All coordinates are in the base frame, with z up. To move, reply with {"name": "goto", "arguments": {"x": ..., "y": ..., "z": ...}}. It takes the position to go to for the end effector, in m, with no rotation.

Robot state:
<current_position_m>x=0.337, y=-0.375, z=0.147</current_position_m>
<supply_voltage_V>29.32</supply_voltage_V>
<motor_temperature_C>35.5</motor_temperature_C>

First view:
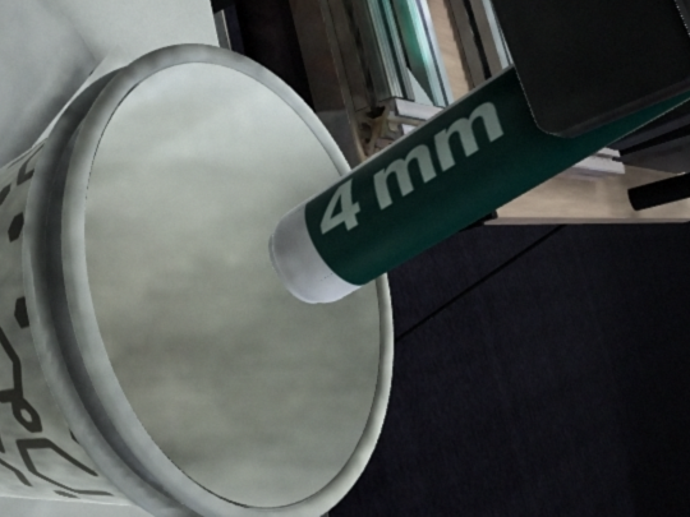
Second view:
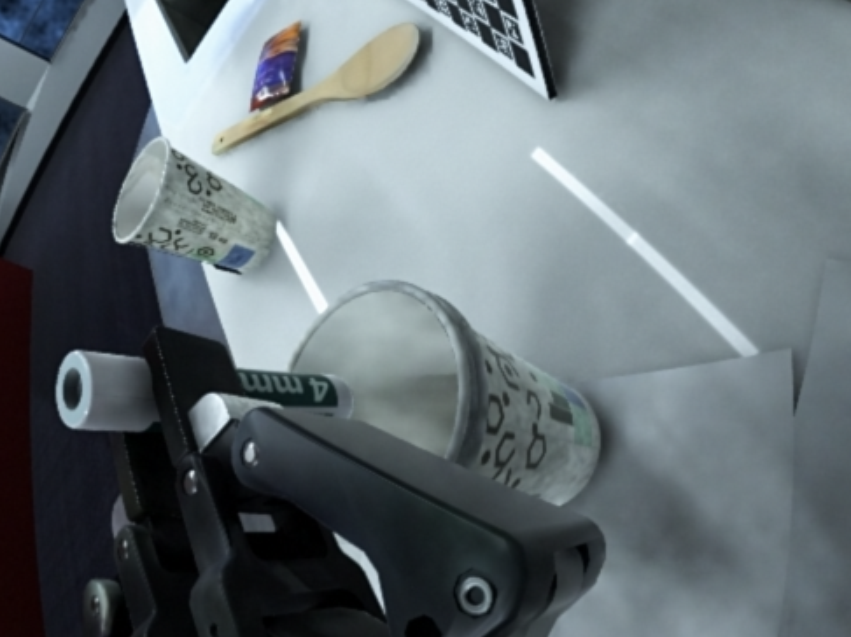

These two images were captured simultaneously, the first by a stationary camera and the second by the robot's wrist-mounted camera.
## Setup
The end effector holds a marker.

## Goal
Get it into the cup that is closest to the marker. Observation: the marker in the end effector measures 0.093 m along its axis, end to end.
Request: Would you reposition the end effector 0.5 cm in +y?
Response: {"name": "goto", "arguments": {"x": 0.337, "y": -0.370, "z": 0.147}}
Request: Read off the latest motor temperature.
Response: 35.5 C
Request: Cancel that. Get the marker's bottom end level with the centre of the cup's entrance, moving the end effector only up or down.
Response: {"name": "goto", "arguments": {"x": 0.337, "y": -0.375, "z": 0.139}}
